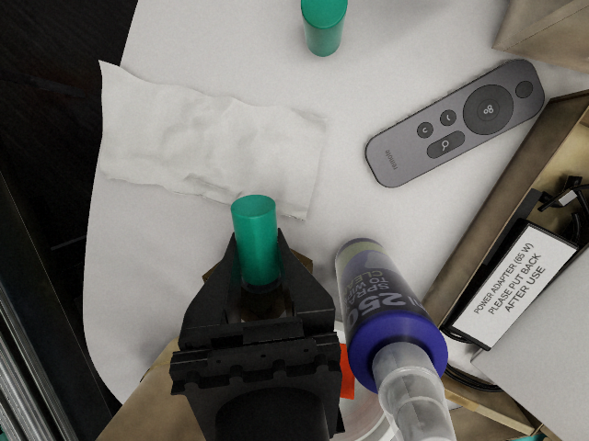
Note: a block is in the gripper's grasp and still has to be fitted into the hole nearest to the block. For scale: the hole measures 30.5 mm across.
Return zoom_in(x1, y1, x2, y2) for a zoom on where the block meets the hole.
zoom_in(200, 210, 330, 340)
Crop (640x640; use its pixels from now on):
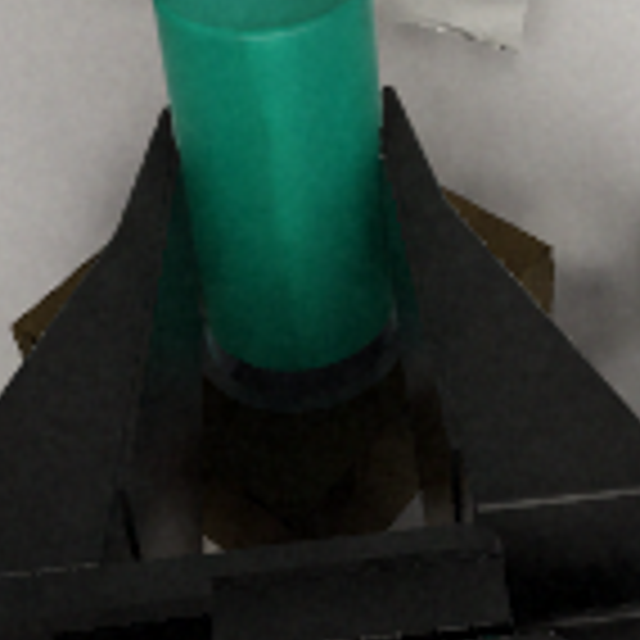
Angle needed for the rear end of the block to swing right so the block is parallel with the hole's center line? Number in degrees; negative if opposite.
-1
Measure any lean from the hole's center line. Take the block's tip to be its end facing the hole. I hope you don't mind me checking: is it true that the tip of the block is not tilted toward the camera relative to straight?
No
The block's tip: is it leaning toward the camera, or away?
toward
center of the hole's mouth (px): (301, 316)
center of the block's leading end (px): (300, 303)
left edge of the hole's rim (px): (205, 333)
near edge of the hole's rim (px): (314, 396)
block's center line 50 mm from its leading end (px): (267, 34)
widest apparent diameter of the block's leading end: 191 px
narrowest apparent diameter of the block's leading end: 131 px
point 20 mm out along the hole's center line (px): (288, 232)
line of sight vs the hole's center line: 38°
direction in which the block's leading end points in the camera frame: [0.03, 0.83, 0.56]
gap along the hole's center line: 3.7 mm
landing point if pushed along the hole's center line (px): (302, 318)
